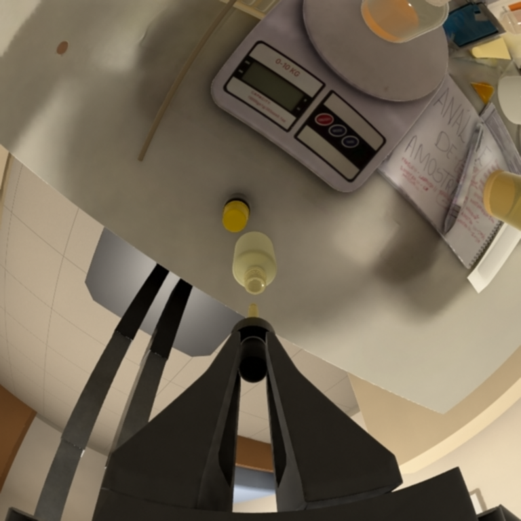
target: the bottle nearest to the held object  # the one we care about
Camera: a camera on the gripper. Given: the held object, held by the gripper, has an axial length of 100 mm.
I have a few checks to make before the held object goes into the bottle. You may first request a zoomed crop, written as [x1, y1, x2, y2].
[190, 260, 290, 360]
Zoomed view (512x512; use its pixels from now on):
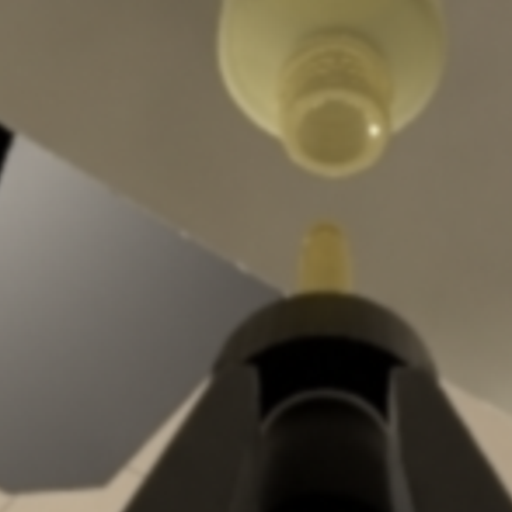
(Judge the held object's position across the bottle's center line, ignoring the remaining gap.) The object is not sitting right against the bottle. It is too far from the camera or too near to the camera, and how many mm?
Too far from the camera, by 5.6 mm.
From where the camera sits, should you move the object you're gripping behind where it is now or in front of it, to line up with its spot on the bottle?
In front
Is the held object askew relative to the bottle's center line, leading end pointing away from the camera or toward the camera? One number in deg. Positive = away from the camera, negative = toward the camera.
21
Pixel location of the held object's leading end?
[325, 235]
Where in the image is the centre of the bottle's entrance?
[335, 132]
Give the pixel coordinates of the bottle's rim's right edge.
[371, 132]
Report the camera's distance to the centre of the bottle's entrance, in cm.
20.5 cm
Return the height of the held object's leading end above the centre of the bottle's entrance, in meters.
0.0195 m
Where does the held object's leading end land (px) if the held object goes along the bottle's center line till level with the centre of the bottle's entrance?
[324, 163]
